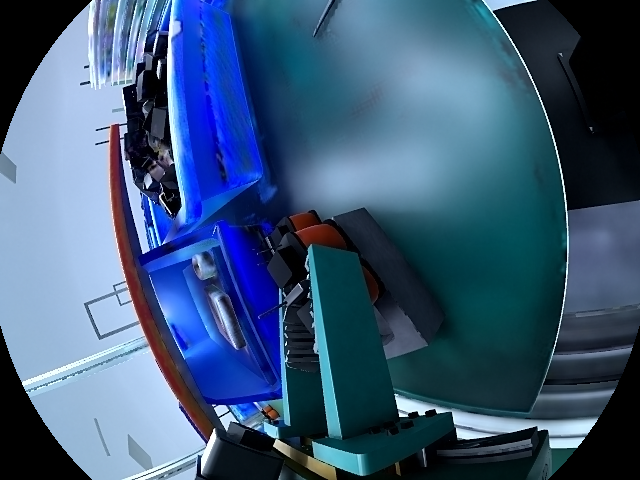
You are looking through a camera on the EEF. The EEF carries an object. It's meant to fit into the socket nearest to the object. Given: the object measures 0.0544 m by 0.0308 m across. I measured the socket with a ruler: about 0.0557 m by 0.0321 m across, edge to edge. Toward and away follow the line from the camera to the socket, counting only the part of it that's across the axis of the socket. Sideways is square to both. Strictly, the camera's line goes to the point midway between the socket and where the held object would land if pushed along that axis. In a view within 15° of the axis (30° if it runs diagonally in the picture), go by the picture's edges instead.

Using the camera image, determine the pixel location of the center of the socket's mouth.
(357, 313)

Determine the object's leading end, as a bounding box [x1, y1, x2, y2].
[308, 215, 389, 311]

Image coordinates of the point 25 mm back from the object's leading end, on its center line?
(314, 283)

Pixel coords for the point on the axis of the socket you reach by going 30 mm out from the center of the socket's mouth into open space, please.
(326, 338)

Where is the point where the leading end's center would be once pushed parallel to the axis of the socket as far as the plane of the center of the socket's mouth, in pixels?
(349, 262)

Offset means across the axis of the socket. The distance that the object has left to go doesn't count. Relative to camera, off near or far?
Near

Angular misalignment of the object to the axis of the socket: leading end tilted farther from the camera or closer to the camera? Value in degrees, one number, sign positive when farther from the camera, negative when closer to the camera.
0

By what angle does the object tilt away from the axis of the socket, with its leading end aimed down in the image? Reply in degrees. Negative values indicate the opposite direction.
-1

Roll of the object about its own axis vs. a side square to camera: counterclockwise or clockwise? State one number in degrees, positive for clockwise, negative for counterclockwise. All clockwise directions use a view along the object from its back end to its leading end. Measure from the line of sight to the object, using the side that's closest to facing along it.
-9

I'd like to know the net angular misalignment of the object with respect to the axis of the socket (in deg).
1
